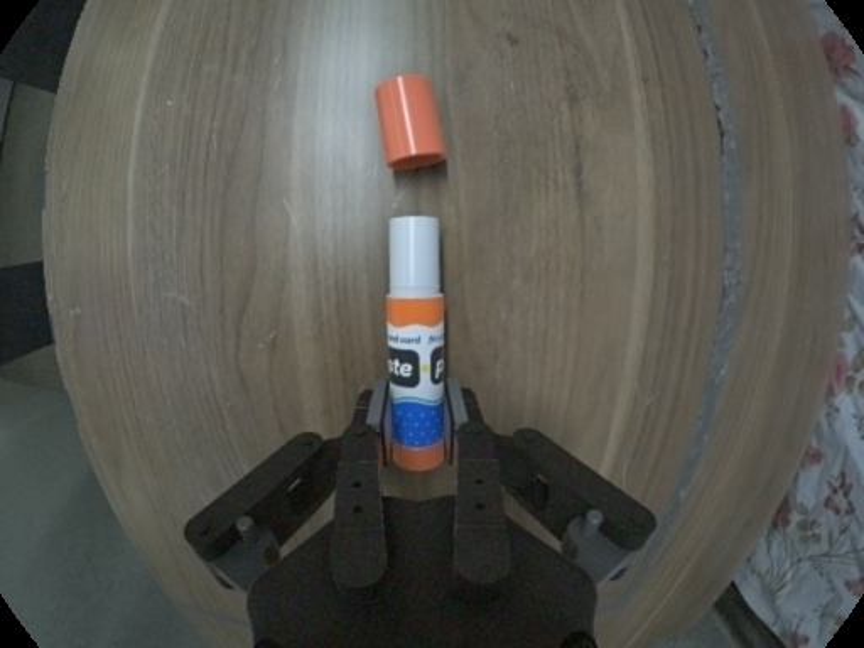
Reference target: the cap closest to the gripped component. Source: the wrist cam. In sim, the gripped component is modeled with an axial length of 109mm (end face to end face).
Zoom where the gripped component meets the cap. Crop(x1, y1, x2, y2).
crop(270, 110, 570, 410)
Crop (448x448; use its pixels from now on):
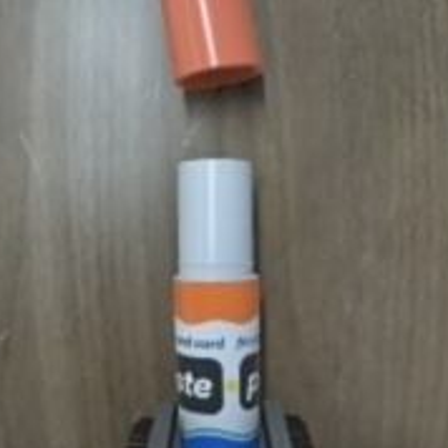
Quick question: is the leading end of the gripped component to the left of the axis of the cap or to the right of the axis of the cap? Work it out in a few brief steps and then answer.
Leading end at [214, 164], cap at [218, 77]
Gap along the axis ≈ 24.5 mm
Pushed straight in, it lands at [199, 80]
Its miss has a component of 18.8 px to the left
Scale that way ≈ 3.58 px/mm
Offset = 18.8 / 3.58 = 5.3 mm
Answer: left
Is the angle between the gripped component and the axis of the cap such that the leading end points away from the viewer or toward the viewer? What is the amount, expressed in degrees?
away, 4°
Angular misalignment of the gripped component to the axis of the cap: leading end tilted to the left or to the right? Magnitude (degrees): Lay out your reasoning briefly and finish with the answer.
Leading end at [214, 164]
50 mm back along its center line: [217, 340]
If it were straight, that would be at [245, 334]
The difference has a component of 28.3 px to the left
At about 3.45 px/mm, that's 28.3 / 3.45 = 8.2 mm
Its tail end leans asin(8.2 / 50) = 9° that way, so its leading end points to the right
Answer: right, 9°
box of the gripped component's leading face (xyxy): [178, 159, 251, 168]
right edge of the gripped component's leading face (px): [251, 163]
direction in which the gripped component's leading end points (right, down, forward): [-0.01, -0.99, -0.17]
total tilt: 10°
